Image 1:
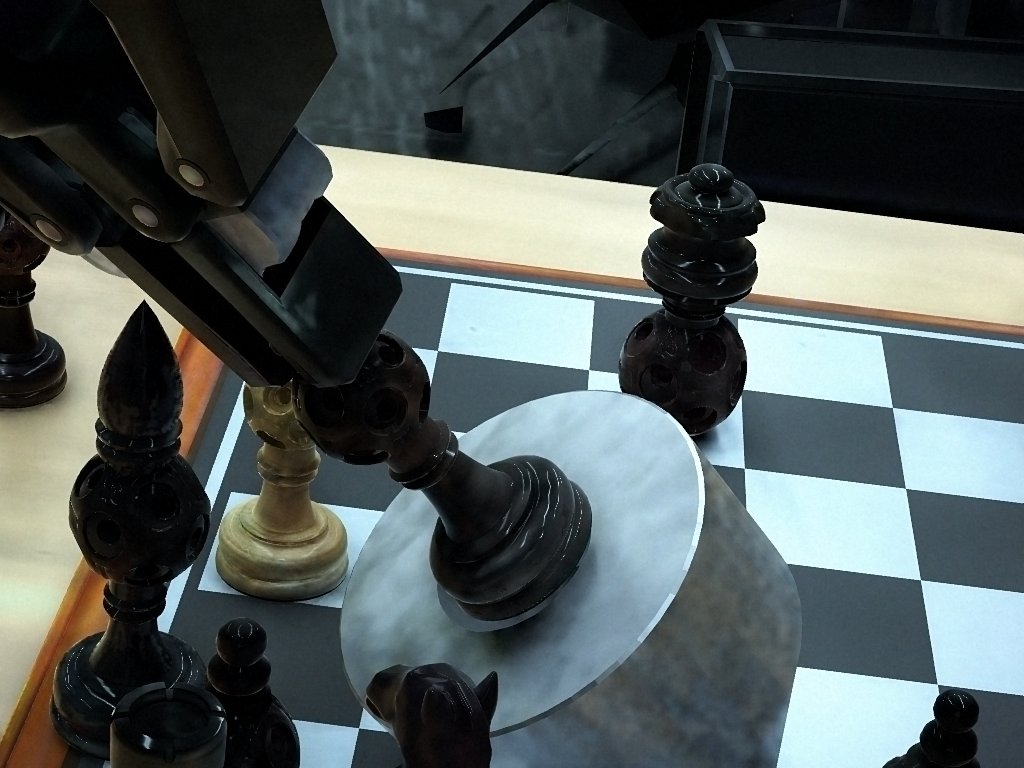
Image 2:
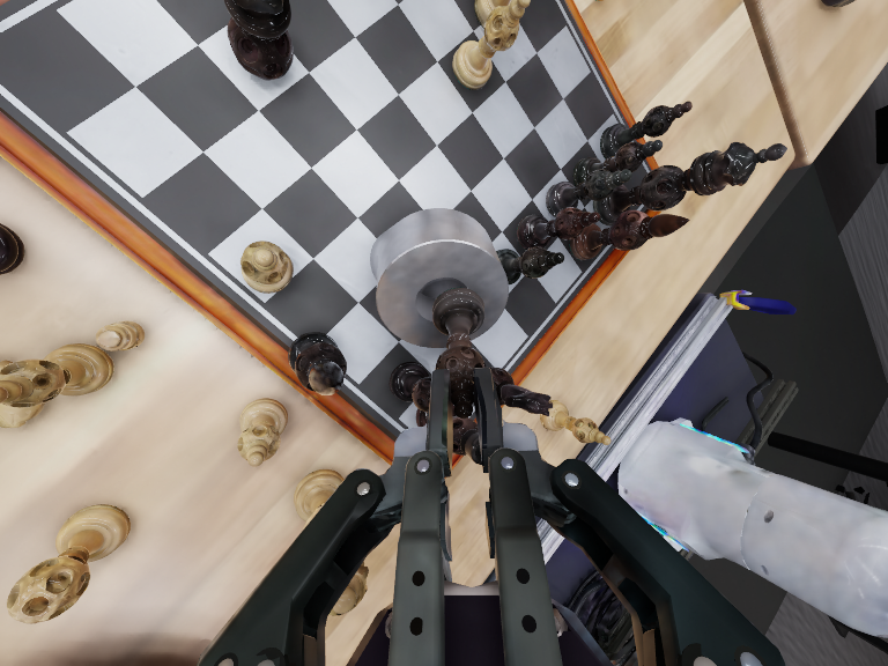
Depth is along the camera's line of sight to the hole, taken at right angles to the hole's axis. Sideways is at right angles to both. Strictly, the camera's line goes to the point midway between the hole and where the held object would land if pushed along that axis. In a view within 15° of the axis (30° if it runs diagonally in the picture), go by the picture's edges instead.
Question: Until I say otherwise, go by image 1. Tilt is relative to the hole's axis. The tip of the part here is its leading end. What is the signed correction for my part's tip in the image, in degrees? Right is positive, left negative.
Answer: -3°

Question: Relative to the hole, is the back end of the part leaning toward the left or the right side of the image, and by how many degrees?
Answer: Toward the left side, 3 degrees

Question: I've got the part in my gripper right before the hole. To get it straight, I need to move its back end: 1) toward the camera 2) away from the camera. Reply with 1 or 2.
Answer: 1

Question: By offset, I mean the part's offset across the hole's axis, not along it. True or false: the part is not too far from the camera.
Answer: True

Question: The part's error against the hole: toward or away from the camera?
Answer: Toward

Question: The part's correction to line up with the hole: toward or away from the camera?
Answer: Away

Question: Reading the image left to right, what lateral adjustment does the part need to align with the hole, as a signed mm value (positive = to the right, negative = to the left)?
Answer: -2 mm
